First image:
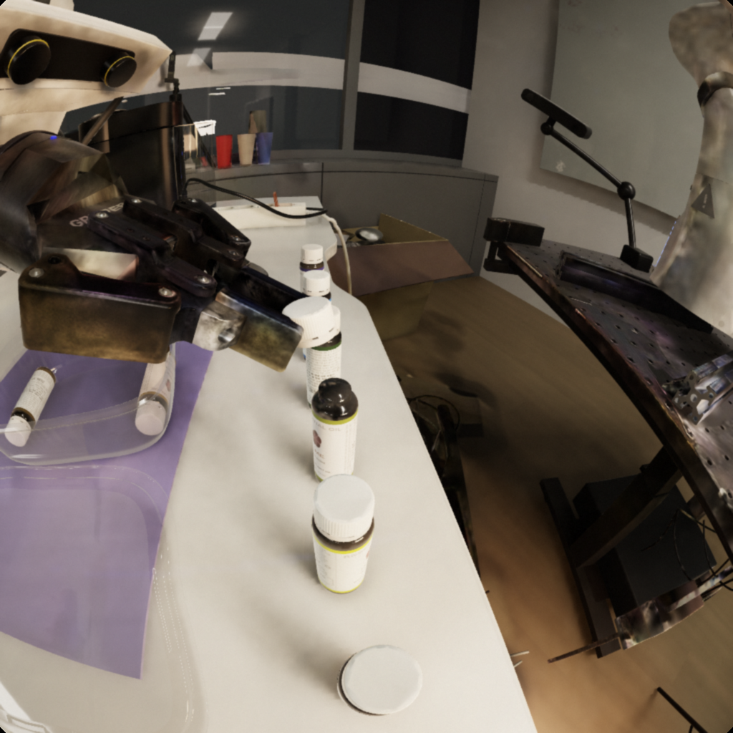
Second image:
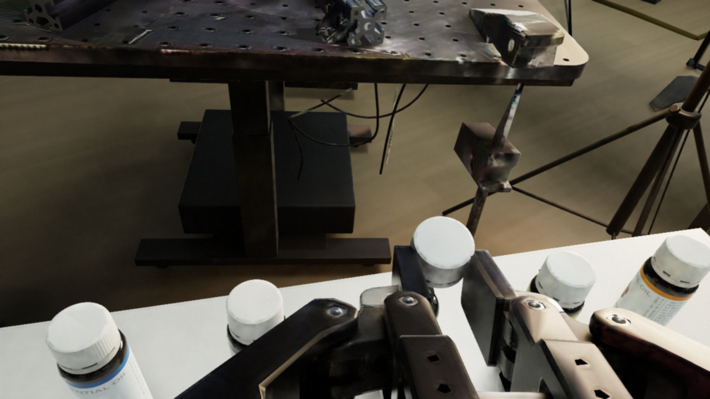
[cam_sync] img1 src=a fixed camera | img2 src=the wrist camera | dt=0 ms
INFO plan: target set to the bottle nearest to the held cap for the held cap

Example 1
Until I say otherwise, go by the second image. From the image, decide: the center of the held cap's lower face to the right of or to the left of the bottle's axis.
Right
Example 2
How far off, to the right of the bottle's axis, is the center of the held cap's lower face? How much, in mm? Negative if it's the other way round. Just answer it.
5.0
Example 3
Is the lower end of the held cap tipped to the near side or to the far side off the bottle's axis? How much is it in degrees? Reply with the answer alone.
Far side, 12°
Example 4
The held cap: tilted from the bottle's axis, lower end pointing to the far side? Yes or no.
Yes
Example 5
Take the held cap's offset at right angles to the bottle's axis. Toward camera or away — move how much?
8.9 mm away from the camera.
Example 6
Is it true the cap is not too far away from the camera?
Yes
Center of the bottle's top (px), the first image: [334, 388]
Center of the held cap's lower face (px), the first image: [312, 334]
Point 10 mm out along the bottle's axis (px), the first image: [335, 371]
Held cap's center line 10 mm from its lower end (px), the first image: [307, 314]
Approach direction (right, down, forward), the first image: [-0.07, 0.80, 0.60]
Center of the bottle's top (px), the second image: [415, 290]
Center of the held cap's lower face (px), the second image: [436, 261]
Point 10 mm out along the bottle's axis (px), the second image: [418, 275]
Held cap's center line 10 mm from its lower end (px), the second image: [442, 247]
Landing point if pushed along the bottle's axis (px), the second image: [422, 311]
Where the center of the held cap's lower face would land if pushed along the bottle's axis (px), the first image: [314, 389]
